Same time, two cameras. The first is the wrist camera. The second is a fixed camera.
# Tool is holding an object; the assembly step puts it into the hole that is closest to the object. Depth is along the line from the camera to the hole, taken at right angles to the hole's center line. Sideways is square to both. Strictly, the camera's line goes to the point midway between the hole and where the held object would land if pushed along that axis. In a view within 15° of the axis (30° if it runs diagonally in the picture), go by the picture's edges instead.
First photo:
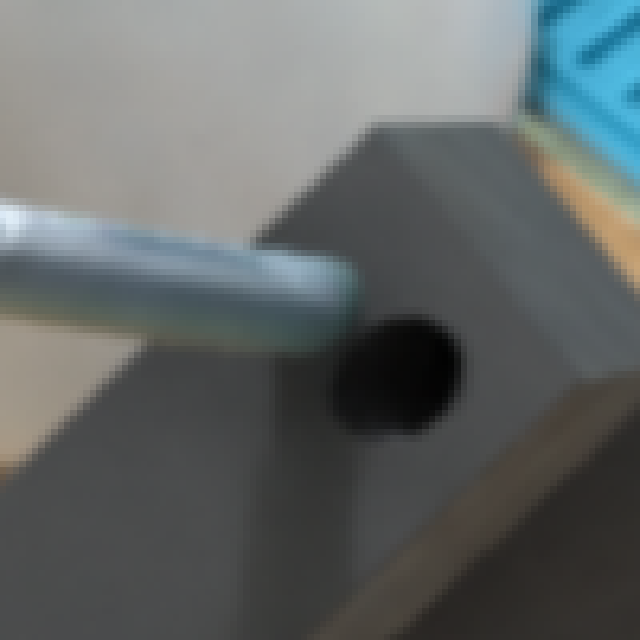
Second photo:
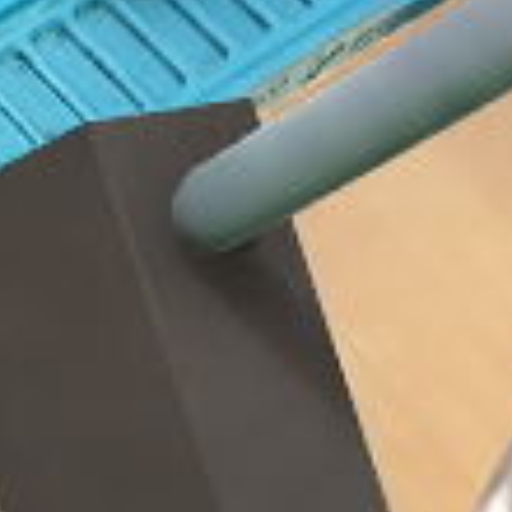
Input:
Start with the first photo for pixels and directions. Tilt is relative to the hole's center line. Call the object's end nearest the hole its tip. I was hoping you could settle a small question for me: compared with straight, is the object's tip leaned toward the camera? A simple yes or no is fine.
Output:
No
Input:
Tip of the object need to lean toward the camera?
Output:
Yes
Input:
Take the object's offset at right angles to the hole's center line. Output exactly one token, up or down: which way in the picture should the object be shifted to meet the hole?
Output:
down
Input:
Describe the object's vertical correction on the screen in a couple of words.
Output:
Move it down
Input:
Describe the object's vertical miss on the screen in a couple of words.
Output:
Too far up
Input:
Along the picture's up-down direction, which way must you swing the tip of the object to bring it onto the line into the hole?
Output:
Upward
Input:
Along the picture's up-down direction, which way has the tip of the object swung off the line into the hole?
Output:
Downward
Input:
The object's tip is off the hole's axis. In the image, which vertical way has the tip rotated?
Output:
Down
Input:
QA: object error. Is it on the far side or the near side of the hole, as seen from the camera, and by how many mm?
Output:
Far side, 3.1 mm
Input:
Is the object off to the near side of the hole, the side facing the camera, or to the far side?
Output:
far
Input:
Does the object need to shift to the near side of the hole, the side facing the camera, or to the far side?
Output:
near
